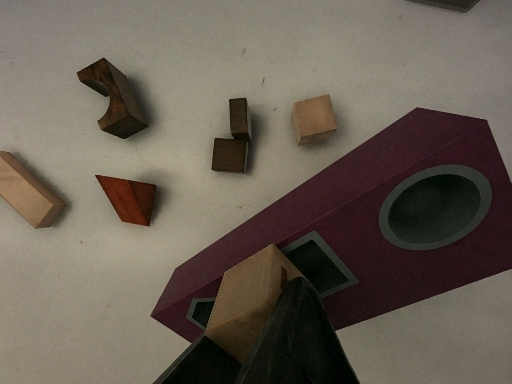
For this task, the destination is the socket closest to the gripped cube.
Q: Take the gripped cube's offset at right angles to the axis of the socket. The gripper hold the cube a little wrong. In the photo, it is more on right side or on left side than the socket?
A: Left side
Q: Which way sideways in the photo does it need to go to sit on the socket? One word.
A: right
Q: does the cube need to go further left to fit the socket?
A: no
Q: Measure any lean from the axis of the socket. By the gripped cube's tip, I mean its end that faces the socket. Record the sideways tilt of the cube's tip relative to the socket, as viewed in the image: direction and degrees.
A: Right, 1.9°
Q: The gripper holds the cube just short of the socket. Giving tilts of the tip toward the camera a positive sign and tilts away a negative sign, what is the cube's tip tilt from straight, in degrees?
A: -2.6°
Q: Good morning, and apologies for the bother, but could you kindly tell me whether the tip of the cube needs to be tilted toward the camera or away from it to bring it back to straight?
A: Toward
